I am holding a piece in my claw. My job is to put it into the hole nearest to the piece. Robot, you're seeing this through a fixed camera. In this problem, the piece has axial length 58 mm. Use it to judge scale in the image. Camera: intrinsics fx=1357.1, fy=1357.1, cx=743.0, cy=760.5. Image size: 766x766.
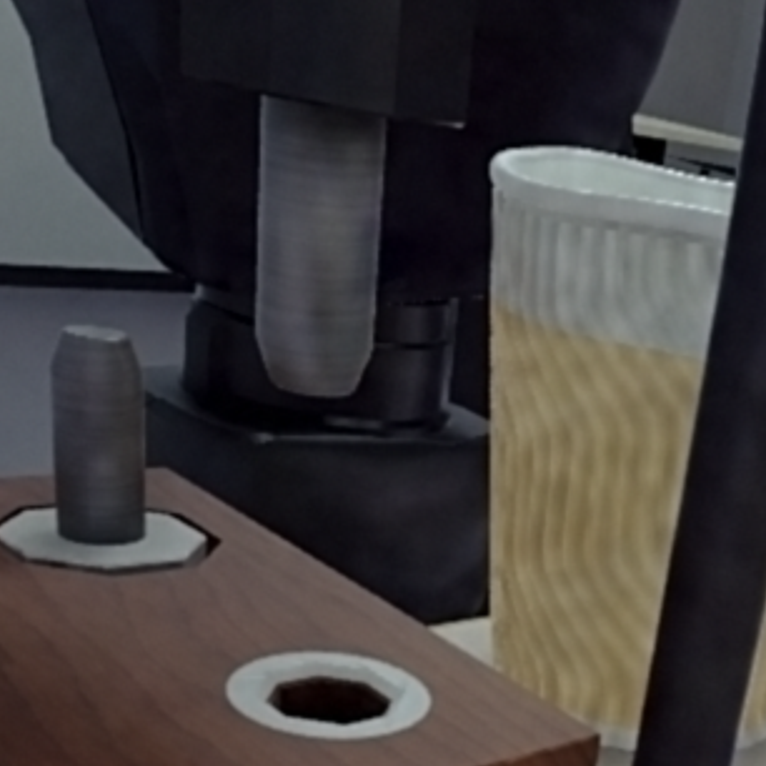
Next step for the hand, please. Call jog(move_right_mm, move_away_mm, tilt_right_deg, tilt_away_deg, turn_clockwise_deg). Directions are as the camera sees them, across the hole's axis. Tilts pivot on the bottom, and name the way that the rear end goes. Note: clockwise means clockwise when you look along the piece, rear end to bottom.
jog(3.3, 1.2, 0, 0, 0)
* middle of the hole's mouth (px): (330,692)
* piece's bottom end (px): (312,386)
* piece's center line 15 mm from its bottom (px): (320,213)
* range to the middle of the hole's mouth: 14.6 cm
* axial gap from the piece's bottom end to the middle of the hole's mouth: 31.3 mm
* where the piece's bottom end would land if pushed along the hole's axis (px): (296,695)
